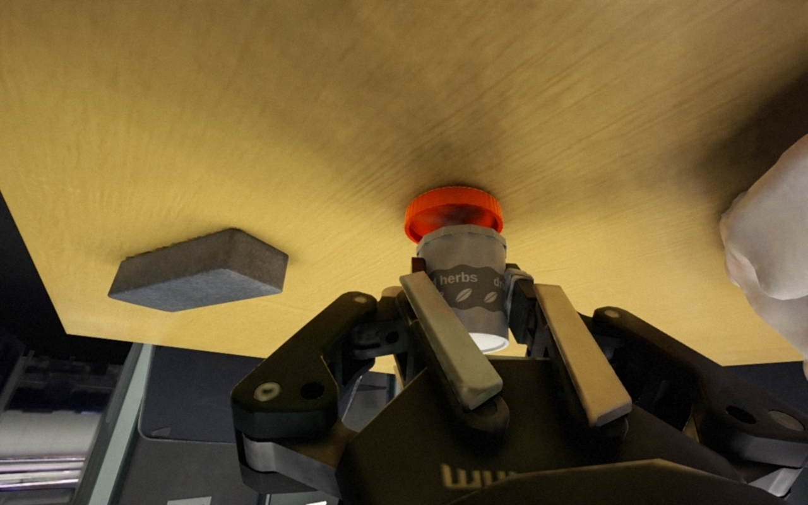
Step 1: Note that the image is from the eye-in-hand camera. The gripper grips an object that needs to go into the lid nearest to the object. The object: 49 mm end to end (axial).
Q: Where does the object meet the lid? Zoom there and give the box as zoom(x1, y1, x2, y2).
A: zoom(350, 180, 550, 380)
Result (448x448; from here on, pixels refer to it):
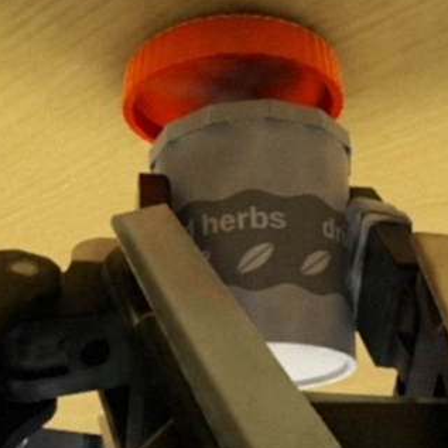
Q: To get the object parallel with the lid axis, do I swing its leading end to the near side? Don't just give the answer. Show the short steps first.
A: If it were straight, the object would be seen about 64° from end-on
It's seen about 60° from end-on
Its tail end leans 64 - 60 = 4° to the near side, so its leading end points to the far side
Answer: yes
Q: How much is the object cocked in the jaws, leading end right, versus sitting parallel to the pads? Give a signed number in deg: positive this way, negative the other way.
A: -1
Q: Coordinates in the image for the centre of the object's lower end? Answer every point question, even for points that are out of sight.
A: (248, 154)
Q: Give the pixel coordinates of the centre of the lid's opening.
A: (231, 112)
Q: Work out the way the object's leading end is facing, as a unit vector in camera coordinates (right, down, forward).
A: [0.02, -0.87, 0.49]
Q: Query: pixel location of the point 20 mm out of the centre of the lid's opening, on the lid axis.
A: (233, 190)
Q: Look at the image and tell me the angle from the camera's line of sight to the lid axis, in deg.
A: 61
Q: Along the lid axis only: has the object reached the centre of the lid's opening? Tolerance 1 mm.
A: no
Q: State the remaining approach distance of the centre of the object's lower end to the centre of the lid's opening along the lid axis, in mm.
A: 11.3 mm
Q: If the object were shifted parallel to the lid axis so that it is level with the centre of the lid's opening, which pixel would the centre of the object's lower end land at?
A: (246, 110)
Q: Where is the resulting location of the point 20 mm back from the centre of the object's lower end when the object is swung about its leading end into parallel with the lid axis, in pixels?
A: (252, 236)
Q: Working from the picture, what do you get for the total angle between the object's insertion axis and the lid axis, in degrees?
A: 4
